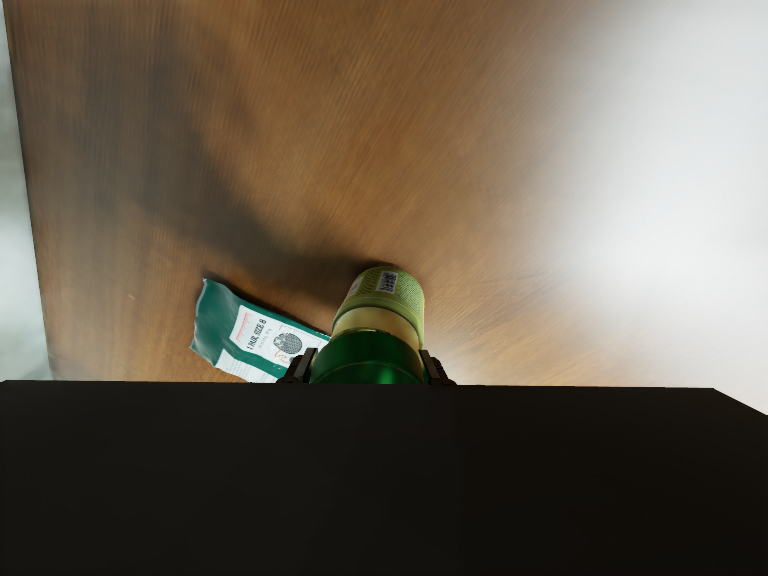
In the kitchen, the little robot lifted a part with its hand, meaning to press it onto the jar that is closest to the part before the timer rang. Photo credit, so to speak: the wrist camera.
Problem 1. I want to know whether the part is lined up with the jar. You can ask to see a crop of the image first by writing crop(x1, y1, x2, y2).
crop(290, 280, 480, 470)
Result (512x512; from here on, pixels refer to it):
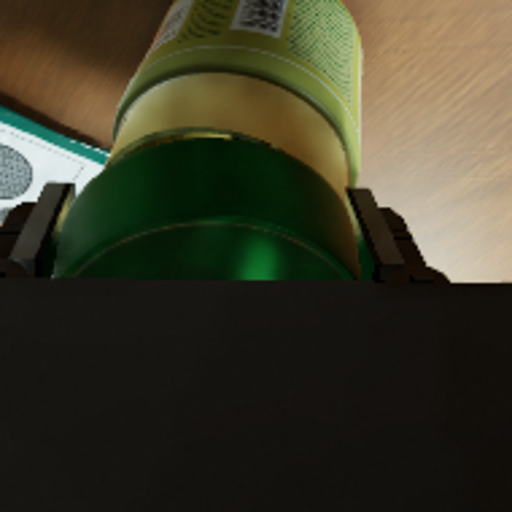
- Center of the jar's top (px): (216, 224)
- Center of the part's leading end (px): (208, 253)
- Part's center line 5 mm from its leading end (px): (208, 270)
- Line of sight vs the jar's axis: 49°
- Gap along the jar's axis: 9.3 mm
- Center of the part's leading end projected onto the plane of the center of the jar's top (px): (216, 223)
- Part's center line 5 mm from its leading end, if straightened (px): (204, 271)
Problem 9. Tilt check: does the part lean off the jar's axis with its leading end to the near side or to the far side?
Far side
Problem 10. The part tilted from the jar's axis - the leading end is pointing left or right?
Left
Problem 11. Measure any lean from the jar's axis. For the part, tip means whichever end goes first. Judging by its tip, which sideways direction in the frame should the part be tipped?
Right
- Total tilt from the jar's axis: 12°
